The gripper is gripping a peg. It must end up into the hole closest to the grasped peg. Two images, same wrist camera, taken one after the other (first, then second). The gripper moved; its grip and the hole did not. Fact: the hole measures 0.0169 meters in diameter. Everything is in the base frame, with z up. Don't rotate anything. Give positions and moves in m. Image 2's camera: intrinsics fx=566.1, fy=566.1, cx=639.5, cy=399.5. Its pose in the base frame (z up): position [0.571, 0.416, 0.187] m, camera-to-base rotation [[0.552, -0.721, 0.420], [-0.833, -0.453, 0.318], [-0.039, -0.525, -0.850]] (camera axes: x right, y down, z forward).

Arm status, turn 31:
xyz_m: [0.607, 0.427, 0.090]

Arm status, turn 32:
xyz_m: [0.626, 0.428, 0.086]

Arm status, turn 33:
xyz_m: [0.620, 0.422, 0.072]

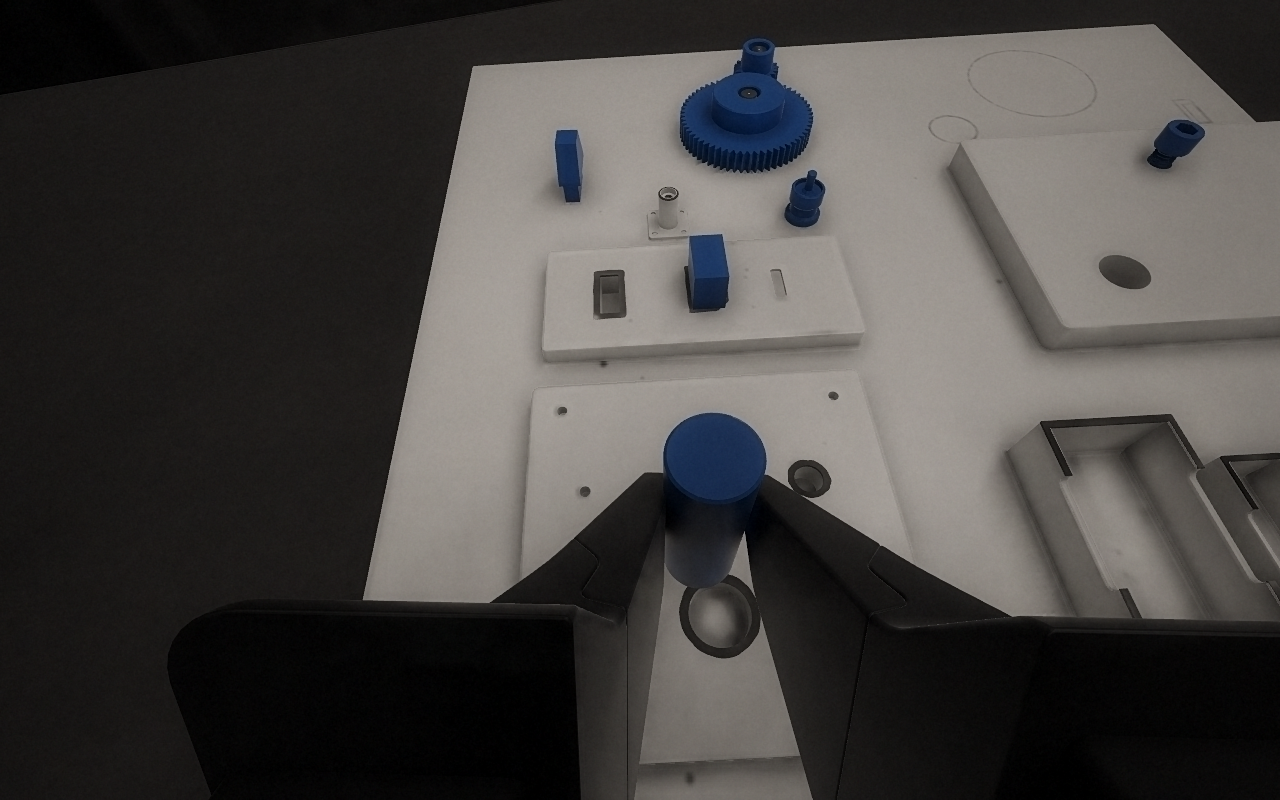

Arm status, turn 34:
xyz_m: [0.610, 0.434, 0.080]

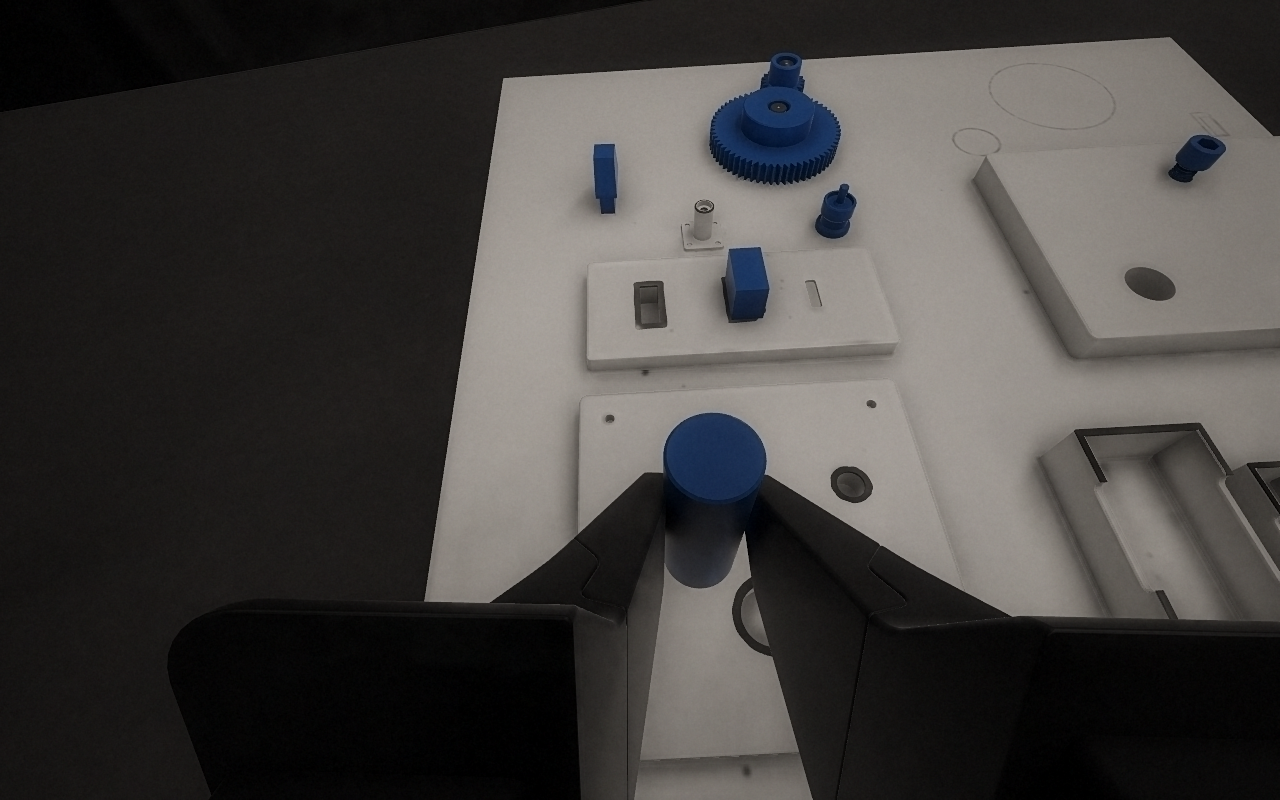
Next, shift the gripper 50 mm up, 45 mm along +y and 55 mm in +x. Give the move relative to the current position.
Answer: [0.055, 0.045, 0.050]
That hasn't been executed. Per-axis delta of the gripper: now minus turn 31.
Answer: [0.003, 0.007, -0.010]
